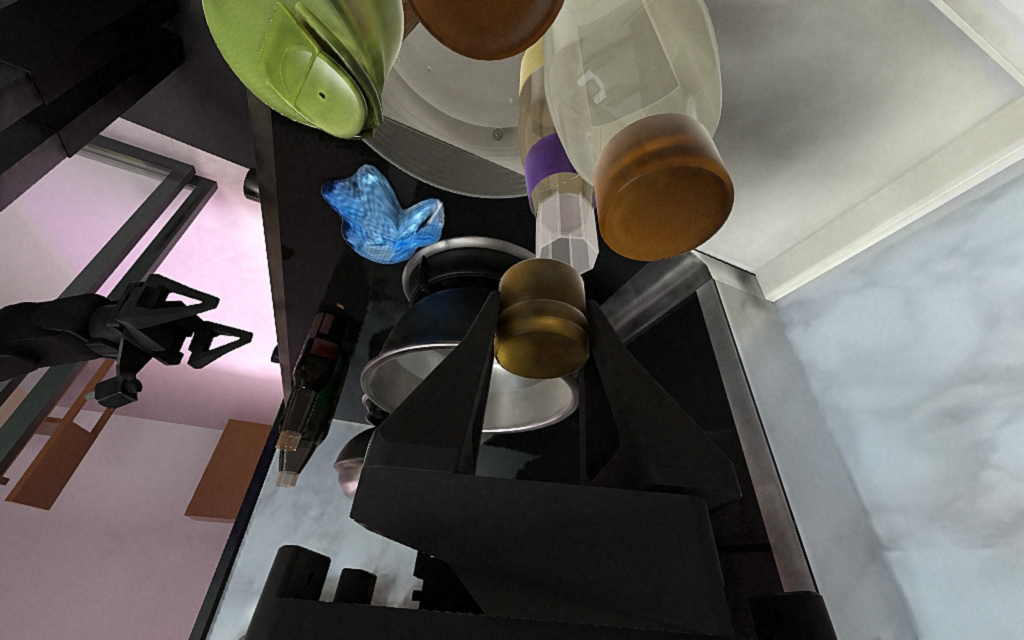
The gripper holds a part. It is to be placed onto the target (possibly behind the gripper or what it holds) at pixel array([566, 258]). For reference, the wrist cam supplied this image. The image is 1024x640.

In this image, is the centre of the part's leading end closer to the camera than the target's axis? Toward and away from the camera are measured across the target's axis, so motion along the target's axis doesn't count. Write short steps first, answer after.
Leading end at (541, 287), target at (566, 258)
Gap along the axis ≈ 22.2 mm
Pushed straight on, it lands at (541, 248)
Its miss has a component of 11.0 px closer to the camera
Scale that way ≈ 1.6 px/mm
Offset = 11.0 / 1.6 = 6.9 mm
Answer: yes
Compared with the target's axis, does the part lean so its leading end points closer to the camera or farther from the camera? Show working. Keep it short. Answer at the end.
Leading end at (541, 287)
30 mm back along its center line: (541, 350)
If it were straight, that would be at (541, 352)
The difference has a component of 2.3 px closer to the camera
At about 1.4 px/mm, that's 2.3 / 1.4 = 1.6 mm
Its back end leans asin(1.6 / 30) = 3° that way, so its leading end points farther from the camera
Answer: farther
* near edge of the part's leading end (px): (538, 256)
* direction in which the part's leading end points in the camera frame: [0.05, -0.79, 0.61]
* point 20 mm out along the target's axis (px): (568, 293)
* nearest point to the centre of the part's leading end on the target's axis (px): (568, 297)
